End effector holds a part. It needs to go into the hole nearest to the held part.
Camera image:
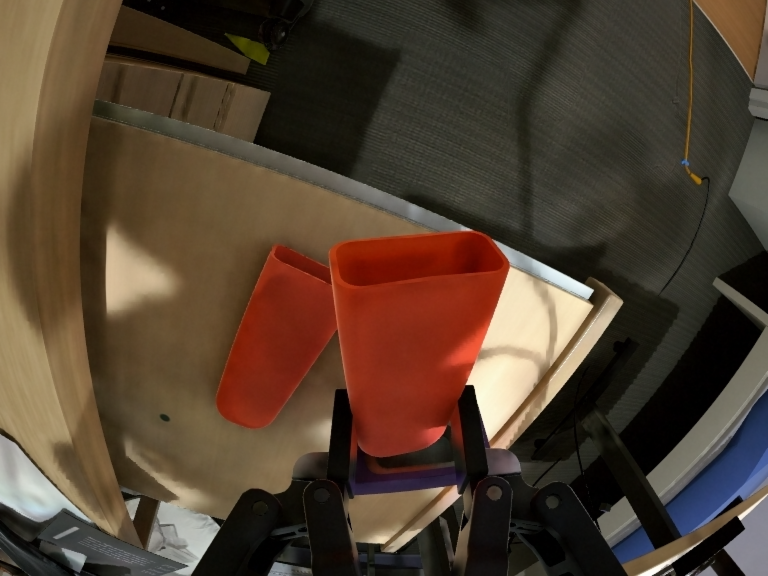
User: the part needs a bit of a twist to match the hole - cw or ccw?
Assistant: cw
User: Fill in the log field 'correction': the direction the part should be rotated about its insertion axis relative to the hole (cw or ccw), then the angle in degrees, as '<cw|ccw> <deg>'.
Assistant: cw 6
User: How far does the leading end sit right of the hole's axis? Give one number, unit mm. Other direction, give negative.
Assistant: -9.3
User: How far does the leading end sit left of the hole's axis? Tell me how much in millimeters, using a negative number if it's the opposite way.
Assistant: 9.3
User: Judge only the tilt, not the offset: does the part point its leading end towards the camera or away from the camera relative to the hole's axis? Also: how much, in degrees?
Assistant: Towards, 1°
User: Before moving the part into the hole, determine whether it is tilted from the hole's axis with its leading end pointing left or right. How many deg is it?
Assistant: Right, 1°
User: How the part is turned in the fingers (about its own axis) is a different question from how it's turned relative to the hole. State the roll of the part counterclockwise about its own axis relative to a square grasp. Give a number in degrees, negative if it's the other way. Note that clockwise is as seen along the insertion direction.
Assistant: 13
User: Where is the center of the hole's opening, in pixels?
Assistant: (416, 445)
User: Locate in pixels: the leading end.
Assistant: (397, 440)
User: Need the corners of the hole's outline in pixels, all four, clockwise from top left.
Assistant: (372, 430), (452, 422), (461, 460), (376, 469)
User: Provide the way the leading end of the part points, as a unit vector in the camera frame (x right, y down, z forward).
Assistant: [-0.03, 0.76, 0.65]
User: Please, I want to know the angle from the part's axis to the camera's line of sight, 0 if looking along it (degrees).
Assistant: 26°
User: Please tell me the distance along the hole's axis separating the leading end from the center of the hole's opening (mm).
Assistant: 2.9 mm
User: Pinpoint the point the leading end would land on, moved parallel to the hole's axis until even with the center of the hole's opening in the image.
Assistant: (396, 443)
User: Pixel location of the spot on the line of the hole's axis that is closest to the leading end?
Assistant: (417, 443)
